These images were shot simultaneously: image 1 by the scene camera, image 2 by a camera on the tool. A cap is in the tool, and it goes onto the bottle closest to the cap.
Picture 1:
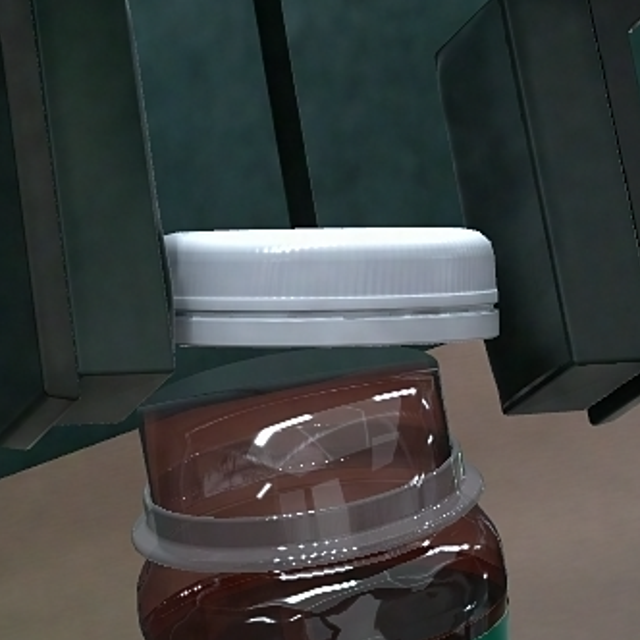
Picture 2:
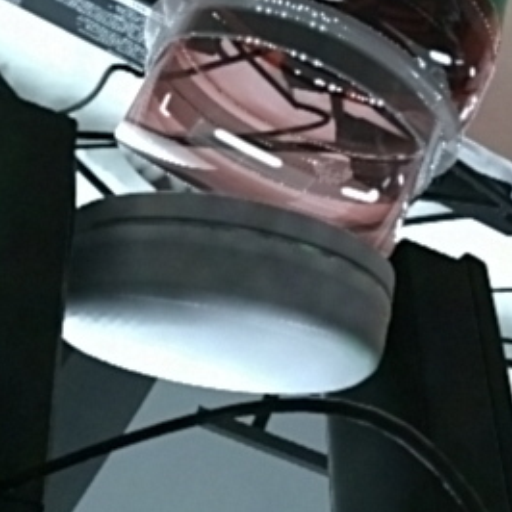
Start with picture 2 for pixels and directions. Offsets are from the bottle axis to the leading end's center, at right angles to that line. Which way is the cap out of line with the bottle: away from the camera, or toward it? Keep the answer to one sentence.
It is out of line away from the camera.

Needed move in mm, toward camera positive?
6.5 mm

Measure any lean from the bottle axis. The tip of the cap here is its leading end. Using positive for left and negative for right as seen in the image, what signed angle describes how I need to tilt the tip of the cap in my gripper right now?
-14°

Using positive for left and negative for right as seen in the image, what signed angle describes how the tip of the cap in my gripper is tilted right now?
14°
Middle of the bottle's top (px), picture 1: [287, 387]
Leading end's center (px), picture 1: [321, 338]
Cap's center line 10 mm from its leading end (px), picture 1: [320, 250]
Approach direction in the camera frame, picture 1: [0.15, 0.96, 0.23]
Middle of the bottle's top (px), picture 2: [252, 195]
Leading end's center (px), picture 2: [228, 257]
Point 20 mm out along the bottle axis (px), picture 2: [183, 350]
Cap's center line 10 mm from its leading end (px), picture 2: [214, 337]
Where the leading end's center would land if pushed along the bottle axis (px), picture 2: [248, 213]
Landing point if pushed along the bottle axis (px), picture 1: [329, 390]
